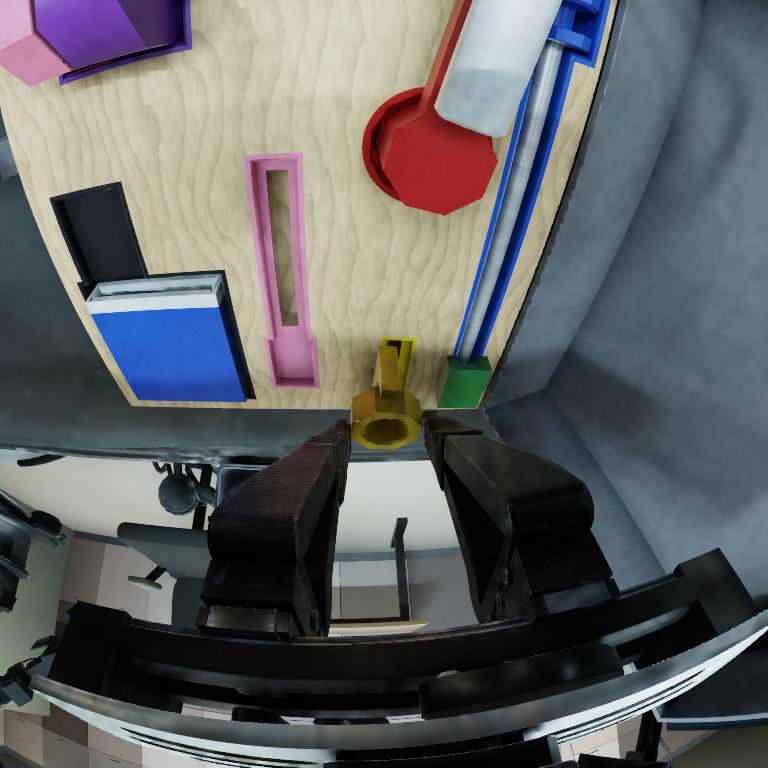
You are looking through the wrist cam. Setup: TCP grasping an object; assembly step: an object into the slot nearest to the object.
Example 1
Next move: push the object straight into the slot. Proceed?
No. Twist the object 3° counterclockwise, as seen from its rear end. Move the object 5 mm right. Then slide it straight in.

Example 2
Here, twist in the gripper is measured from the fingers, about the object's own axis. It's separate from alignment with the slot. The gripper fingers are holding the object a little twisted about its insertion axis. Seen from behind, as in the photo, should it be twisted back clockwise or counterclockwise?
Counterclockwise

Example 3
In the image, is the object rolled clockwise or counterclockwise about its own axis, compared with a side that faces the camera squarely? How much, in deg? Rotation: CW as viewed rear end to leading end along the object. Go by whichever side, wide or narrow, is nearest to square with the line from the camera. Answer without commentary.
Clockwise, 10°
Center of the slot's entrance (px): (394, 373)
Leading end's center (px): (382, 375)
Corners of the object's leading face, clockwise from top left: (379, 345), (397, 346), (384, 401), (369, 400)
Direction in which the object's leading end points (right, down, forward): [-0.05, -0.78, 0.63]
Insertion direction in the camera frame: [-0.06, -0.78, 0.63]
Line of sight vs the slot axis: 50°
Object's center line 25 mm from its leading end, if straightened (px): (385, 425)
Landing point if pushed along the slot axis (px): (382, 374)
